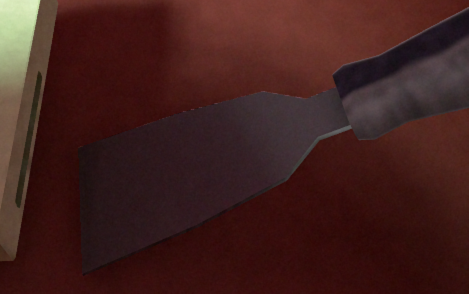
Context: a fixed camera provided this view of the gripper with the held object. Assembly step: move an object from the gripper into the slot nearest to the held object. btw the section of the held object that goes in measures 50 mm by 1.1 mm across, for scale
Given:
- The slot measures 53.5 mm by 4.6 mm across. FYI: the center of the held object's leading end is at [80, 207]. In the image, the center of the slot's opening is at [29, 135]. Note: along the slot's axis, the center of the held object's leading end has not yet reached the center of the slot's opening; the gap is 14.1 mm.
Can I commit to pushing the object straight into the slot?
Not yet. Swing the object's back end 16.2° down in the image and 9.0° away from the camera, pivoting on its leading end. Move the object 24.8 mm up in the image and 6.9 mm toward the camera. Then guide it straight in.
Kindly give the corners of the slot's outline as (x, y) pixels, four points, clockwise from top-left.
[38, 68], [42, 76], [19, 210], [14, 203]
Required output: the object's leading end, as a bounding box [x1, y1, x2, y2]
[78, 147, 83, 275]
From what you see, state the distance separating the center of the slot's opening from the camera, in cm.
25.5 cm
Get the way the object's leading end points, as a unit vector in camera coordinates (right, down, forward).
[-0.85, 0.39, 0.36]
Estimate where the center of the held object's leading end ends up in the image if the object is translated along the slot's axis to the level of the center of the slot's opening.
[40, 209]
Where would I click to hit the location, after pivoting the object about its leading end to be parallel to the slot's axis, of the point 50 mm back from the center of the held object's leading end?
[232, 199]
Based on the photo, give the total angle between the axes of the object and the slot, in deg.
18.4°
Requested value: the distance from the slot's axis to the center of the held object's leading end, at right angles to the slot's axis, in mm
25.7 mm
